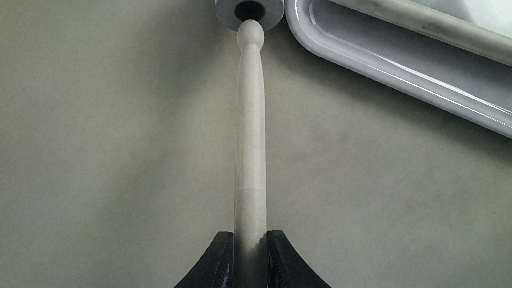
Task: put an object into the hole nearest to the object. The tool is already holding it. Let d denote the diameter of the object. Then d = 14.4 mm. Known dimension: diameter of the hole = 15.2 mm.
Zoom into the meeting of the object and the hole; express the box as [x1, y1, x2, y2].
[140, 0, 290, 150]
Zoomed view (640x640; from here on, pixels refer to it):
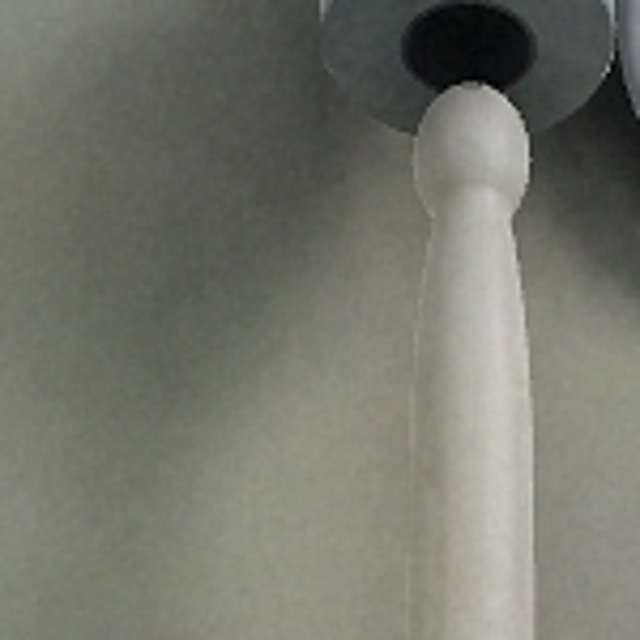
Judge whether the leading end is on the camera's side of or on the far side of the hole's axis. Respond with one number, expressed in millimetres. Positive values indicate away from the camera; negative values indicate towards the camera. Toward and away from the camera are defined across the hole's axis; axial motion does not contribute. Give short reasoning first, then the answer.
Leading end at (471, 94), hole at (468, 51)
Gap along the axis ≈ 2.7 mm
Pushed straight in, it lands at (471, 75)
Its miss has a component of 24.5 px away from the camera
Scale that way ≈ 5.69 px/mm
Offset = 24.5 / 5.69 = 4.3 mm
=> +4.3
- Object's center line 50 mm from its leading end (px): (471, 464)
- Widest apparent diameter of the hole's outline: 124 px
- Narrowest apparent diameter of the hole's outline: 89 px
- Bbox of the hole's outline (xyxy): [406, 4, 530, 93]
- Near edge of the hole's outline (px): (468, 4)
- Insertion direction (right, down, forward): [-0.01, -0.97, 0.26]
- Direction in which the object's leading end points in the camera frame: [0.00, -0.96, 0.27]
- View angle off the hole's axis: 50 degrees
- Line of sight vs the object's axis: 51 degrees
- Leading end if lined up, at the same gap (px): (468, 69)
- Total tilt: 1 degree
